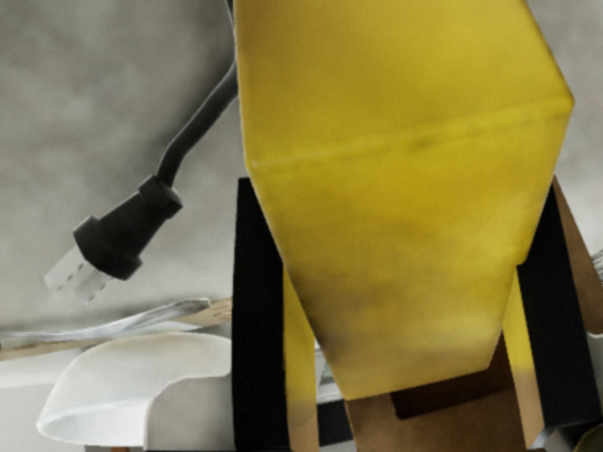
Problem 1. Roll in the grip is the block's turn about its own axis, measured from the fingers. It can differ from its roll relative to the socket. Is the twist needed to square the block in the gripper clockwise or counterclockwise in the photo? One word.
clockwise
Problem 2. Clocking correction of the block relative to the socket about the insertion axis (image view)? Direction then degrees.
CCW 2 deg
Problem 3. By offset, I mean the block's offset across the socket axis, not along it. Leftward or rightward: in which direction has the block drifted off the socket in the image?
Leftward
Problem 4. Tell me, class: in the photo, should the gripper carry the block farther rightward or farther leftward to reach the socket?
It should carry it farther rightward.
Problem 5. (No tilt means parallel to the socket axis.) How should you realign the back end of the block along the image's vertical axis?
Tilt it down
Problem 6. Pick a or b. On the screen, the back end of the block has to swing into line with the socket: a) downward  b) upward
a
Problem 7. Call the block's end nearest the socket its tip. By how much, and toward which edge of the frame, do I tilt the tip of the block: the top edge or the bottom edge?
5° toward the top edge
